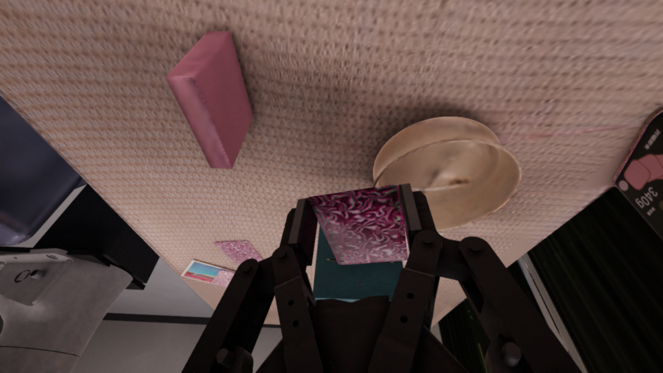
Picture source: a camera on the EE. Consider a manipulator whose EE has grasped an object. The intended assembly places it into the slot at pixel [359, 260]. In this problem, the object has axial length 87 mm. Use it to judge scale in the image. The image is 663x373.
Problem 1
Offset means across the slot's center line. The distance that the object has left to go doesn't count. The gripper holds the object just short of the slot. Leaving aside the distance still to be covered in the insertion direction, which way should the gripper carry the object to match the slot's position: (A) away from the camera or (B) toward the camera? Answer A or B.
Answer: A

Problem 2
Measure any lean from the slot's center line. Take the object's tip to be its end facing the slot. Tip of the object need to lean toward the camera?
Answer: No

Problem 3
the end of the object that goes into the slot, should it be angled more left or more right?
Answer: left

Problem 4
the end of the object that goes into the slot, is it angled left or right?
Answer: right

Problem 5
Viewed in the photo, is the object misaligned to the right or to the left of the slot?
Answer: Right

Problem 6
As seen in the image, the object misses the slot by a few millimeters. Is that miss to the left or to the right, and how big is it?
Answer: To the right, 11 mm

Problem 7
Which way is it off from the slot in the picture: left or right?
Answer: Right
